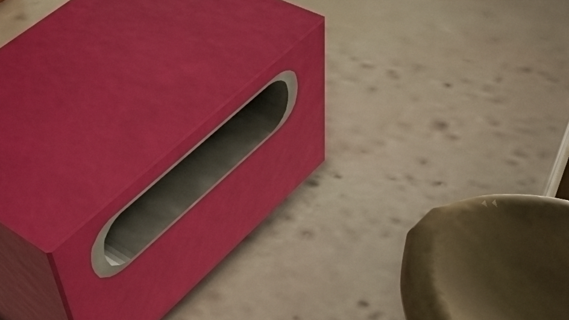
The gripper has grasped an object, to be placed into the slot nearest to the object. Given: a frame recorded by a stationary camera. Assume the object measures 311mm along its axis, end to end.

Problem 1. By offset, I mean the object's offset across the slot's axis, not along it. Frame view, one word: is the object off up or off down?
up
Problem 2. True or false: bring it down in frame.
True
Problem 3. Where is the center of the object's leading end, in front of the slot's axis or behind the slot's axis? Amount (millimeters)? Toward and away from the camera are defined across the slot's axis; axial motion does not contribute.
behind, 6 mm
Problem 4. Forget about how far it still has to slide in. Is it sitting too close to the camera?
No
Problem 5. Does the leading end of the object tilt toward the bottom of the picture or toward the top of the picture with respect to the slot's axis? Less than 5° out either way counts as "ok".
up
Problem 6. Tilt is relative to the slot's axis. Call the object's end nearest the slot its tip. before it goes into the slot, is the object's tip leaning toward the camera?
yes
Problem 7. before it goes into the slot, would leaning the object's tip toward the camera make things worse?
yes
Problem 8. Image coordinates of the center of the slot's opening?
[202, 169]
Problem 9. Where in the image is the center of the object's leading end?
[416, 223]
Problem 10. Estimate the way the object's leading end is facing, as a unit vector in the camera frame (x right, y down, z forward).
[-0.72, -0.57, 0.38]
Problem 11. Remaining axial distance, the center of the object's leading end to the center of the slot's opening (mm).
41 mm
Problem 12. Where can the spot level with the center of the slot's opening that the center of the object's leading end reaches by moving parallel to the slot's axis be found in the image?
[238, 135]
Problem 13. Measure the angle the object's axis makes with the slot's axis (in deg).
11°
